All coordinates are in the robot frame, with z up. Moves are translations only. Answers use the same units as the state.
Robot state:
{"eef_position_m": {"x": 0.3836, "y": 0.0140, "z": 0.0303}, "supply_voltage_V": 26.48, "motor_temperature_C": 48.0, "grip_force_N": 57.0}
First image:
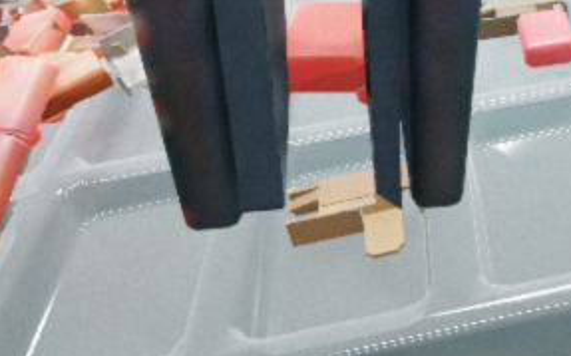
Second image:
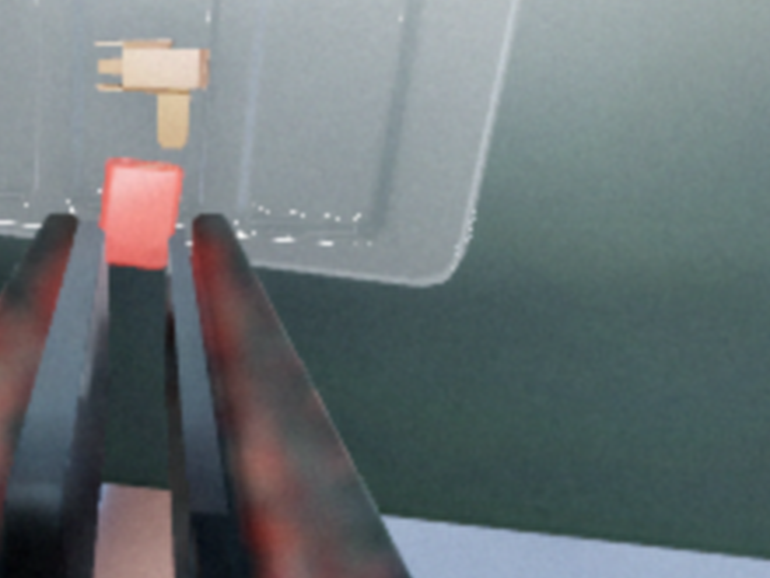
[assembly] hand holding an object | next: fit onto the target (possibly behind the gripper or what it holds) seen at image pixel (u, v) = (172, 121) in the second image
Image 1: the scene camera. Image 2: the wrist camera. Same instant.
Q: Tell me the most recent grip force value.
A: 57.0 N
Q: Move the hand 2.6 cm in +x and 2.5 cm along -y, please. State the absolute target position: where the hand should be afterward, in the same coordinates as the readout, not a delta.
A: {"x": 0.4096, "y": -0.0110, "z": 0.0303}
